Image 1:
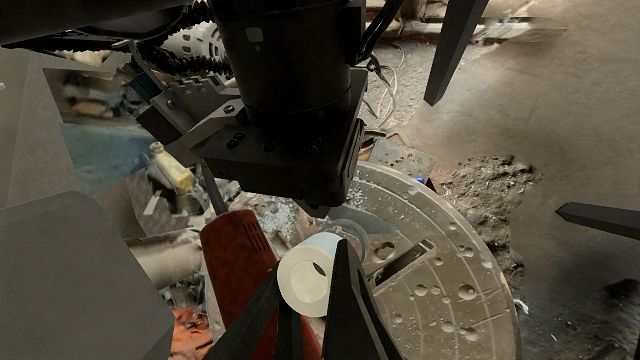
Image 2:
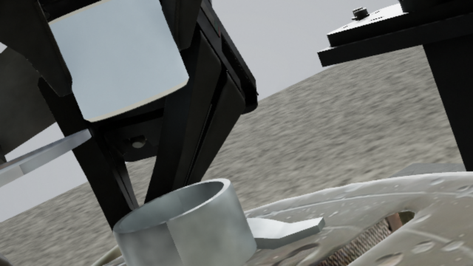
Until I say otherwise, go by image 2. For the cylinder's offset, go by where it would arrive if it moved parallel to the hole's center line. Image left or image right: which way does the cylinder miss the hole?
Image right
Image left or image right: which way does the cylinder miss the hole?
Image right
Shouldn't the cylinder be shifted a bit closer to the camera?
Yes
